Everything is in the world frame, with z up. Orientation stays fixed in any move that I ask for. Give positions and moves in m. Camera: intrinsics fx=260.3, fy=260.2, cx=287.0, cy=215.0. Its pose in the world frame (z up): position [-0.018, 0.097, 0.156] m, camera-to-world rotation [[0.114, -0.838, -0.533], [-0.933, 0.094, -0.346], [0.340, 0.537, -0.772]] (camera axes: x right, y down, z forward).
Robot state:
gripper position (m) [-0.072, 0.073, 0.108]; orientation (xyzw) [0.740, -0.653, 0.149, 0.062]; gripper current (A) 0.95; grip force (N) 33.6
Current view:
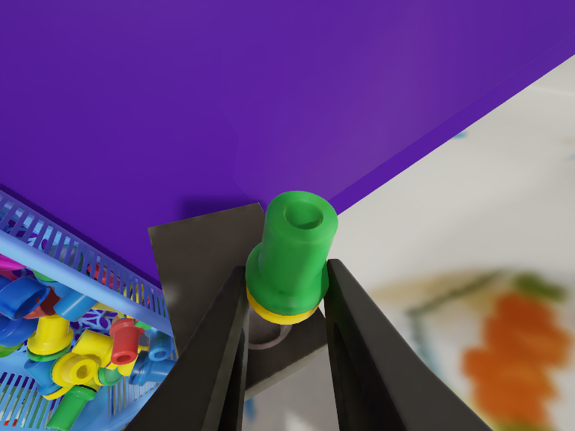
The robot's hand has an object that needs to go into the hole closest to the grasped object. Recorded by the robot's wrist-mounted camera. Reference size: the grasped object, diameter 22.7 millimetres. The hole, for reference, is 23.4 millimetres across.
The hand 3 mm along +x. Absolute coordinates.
[-0.069, 0.073, 0.108]
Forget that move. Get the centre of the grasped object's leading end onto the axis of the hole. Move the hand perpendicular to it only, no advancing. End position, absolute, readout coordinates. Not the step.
[-0.071, 0.077, 0.105]
